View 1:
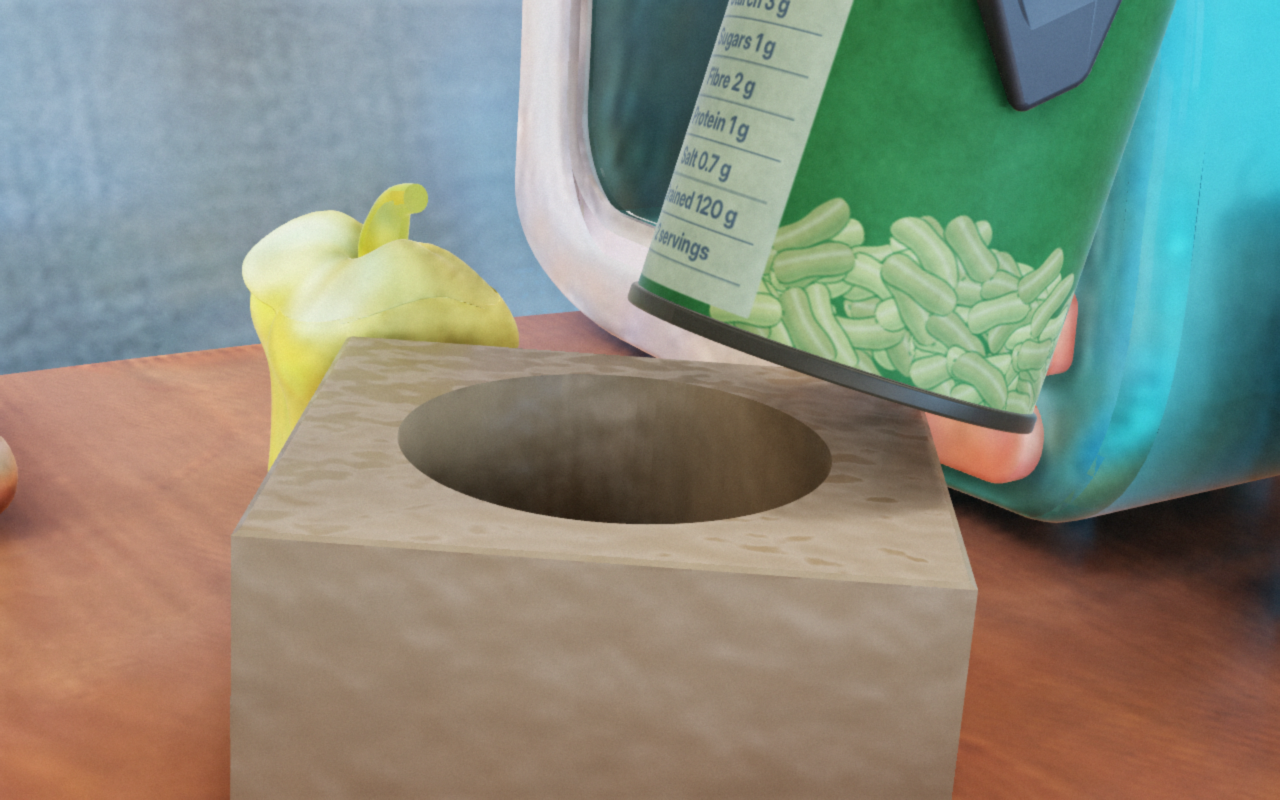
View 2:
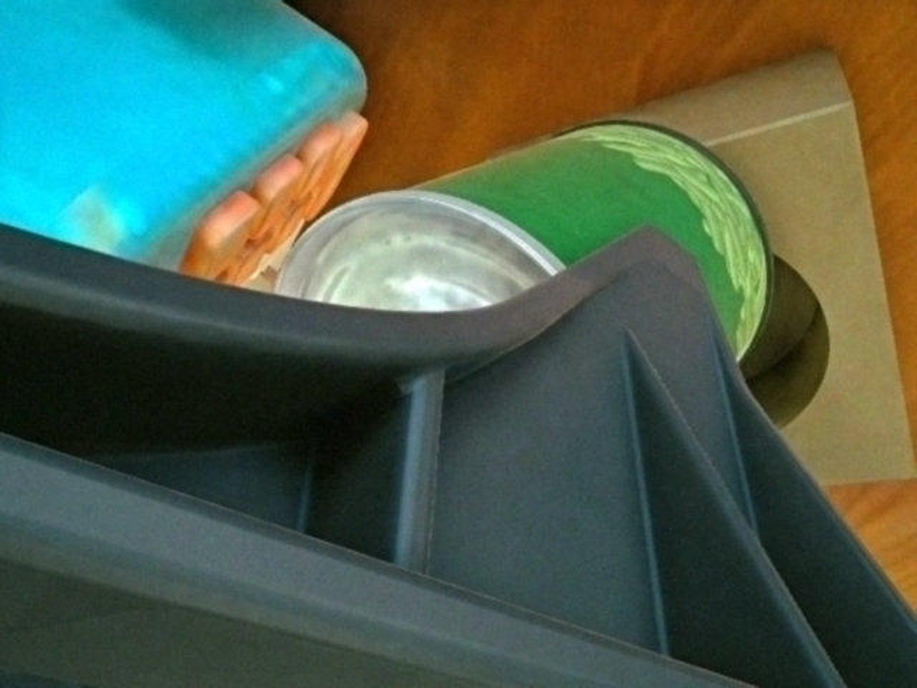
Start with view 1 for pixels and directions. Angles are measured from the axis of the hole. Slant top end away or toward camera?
toward
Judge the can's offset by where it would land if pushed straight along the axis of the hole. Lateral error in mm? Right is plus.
33.3 mm
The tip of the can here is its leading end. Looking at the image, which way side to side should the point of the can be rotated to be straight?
Right
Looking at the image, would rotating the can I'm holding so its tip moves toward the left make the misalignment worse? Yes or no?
Yes
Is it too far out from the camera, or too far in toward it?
Too far out from the camera, 6.2 mm.
